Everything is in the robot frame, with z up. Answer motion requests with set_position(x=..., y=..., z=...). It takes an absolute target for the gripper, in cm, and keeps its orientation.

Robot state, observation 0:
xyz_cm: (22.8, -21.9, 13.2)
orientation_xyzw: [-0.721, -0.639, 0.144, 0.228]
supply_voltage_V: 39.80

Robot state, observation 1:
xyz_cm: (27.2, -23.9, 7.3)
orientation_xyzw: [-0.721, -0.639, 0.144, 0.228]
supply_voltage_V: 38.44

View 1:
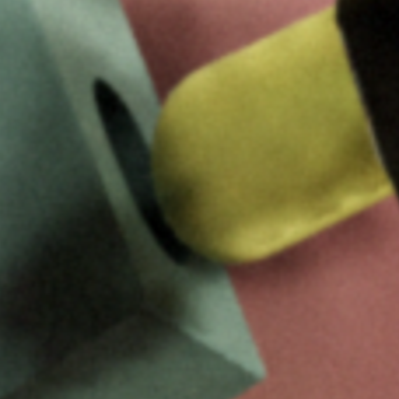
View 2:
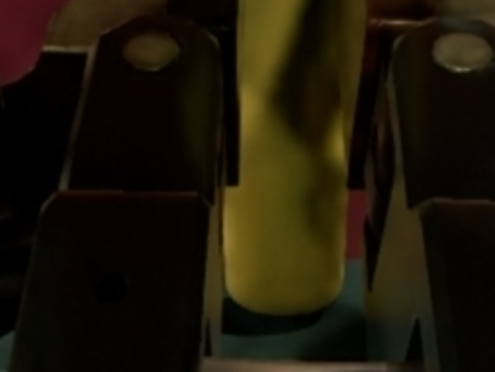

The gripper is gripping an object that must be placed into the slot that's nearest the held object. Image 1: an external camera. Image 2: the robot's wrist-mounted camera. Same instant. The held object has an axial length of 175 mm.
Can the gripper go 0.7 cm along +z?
set_position(x=27.2, y=-23.9, z=8.0)
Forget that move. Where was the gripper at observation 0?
(22.8, -21.9, 13.2)
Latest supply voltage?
38.44 V
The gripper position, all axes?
(27.2, -23.9, 7.3)
